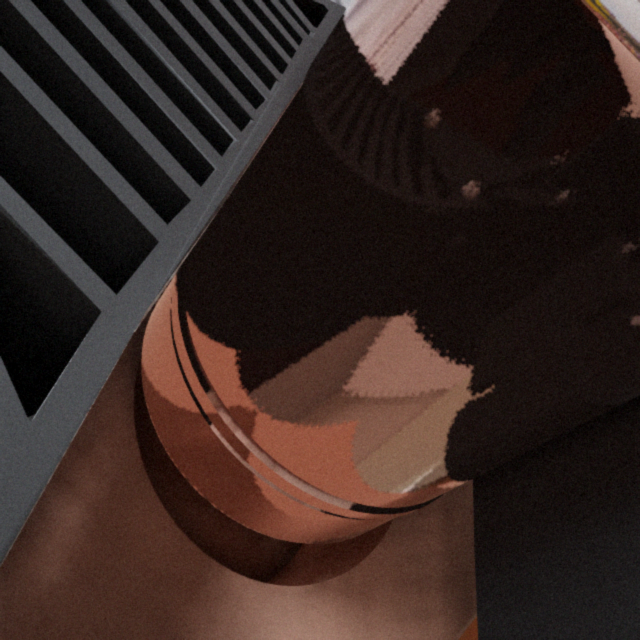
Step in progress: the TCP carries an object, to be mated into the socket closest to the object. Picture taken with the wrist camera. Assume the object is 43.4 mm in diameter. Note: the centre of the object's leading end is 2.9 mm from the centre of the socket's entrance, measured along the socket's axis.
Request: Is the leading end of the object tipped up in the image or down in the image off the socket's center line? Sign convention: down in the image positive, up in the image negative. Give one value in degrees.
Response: 7.1
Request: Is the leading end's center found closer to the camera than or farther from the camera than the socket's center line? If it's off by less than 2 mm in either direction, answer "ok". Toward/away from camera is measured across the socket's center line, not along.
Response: ok
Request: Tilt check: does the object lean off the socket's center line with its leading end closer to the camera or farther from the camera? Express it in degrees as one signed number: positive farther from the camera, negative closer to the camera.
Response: -3.6
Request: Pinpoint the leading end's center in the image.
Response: (288, 389)
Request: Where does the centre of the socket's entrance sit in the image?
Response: (289, 414)
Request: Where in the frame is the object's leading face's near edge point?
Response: (164, 458)
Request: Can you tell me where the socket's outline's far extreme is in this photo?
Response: (378, 359)
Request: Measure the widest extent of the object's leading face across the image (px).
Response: 310
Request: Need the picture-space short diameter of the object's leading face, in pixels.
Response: 233
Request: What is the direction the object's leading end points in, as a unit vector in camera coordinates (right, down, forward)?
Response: [-0.54, 0.54, 0.64]
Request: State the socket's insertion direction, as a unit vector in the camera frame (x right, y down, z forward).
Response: [-0.57, 0.42, 0.71]
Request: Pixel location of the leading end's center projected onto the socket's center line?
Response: (299, 408)
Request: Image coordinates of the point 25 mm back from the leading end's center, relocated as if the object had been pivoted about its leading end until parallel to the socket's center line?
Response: (409, 314)
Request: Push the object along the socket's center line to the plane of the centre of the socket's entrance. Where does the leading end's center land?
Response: (277, 396)
